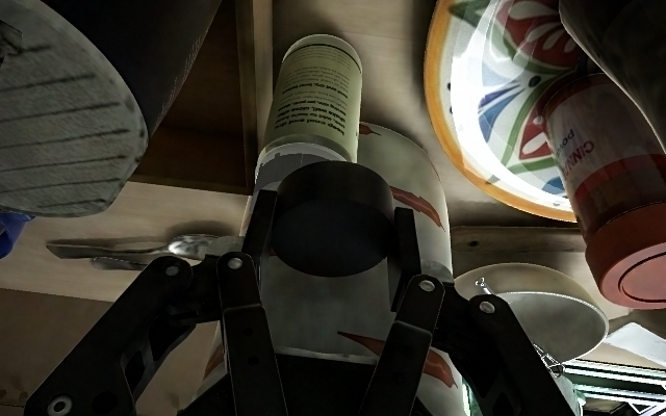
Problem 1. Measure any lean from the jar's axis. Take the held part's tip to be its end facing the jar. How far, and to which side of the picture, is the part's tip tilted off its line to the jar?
3° to the left
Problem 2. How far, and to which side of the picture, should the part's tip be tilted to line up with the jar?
3° to the right
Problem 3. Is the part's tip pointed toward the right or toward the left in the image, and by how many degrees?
Toward the left, 3°
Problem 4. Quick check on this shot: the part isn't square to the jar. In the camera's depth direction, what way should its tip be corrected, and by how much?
Toward the camera, 3°
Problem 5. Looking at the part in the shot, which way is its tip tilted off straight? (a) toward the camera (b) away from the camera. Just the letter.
b
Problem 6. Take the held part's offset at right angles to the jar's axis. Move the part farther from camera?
Yes
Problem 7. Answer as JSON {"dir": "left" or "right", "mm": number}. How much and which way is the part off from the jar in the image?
{"dir": "right", "mm": 13.4}
